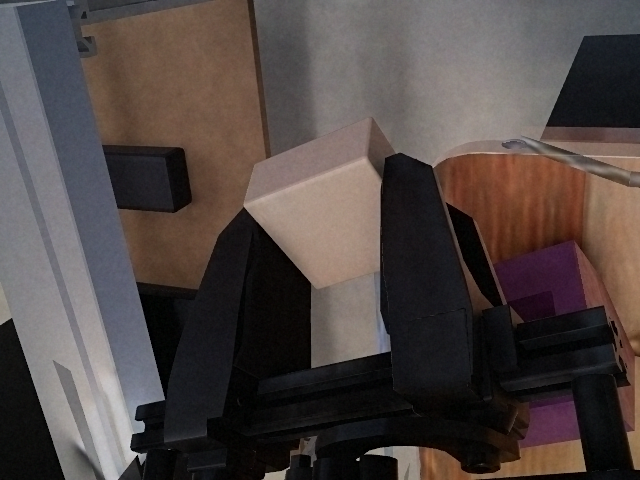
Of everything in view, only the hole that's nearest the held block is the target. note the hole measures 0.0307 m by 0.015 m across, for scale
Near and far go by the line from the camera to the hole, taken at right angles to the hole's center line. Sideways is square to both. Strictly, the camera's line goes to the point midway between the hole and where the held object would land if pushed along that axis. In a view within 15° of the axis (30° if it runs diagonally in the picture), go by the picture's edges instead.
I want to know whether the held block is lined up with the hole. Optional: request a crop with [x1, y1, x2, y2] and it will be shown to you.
[180, 30, 570, 420]
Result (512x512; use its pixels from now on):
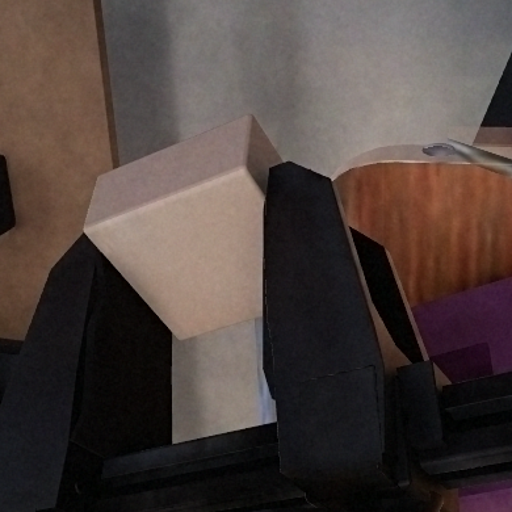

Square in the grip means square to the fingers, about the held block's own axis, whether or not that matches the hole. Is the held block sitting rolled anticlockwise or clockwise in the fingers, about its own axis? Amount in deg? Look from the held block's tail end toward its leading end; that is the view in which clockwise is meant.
0.9 degrees anticlockwise

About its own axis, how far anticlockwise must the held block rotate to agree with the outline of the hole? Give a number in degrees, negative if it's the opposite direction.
-1.0

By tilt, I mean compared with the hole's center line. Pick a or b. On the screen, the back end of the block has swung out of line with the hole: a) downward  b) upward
b

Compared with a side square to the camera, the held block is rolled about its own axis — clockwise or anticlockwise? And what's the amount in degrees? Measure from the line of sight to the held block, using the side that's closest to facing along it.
30.4 degrees clockwise

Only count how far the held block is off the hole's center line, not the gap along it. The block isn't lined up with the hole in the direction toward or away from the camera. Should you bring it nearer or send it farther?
Nearer

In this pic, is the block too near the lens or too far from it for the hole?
Too far
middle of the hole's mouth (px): x=413, y=396
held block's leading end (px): x=256, y=291
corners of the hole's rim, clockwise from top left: x=339, y=381, x=488, y=341, x=500, y=414, x=342, y=450
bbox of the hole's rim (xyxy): [339, 341, 500, 450]
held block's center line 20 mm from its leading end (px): x=198, y=216
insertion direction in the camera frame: [0.58, 0.49, 0.65]
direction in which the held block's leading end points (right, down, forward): [0.52, 0.62, 0.58]
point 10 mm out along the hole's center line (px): x=390, y=374
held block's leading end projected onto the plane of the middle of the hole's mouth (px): x=346, y=373
